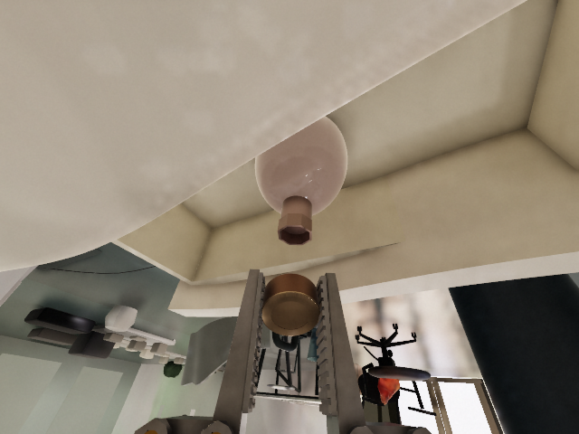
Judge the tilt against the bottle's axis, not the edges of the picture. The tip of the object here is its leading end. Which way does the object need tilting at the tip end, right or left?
Right
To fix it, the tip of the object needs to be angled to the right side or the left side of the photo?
It needs to be angled to the right side.
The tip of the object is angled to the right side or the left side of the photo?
It is angled to the left side.
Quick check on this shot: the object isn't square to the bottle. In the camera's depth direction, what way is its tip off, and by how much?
Away from the camera, 26°
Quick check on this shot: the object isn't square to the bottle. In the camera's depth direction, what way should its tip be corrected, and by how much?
Toward the camera, 26°
